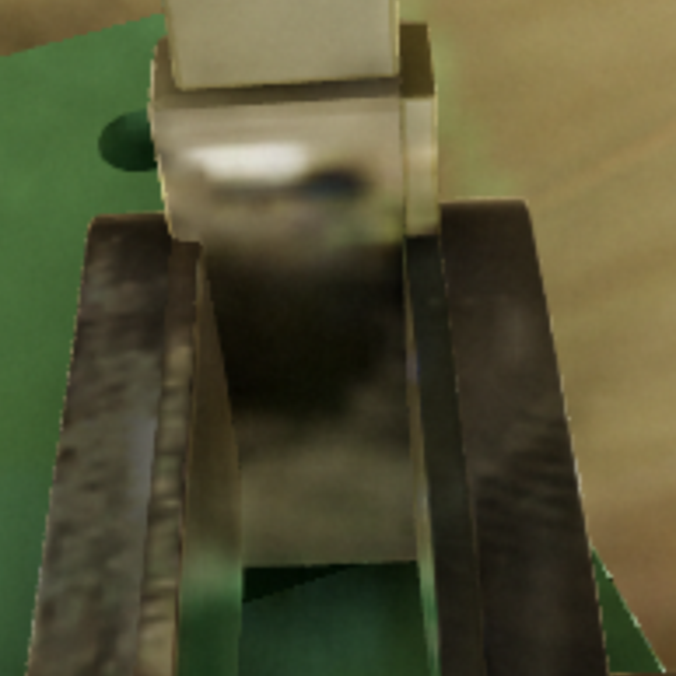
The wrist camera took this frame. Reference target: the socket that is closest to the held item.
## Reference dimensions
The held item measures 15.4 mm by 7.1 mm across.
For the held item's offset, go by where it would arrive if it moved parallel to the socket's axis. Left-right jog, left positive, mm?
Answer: 1.8 mm

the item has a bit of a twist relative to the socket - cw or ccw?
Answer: cw

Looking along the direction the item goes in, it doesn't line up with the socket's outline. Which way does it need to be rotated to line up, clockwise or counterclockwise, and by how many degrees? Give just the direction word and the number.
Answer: counterclockwise 19
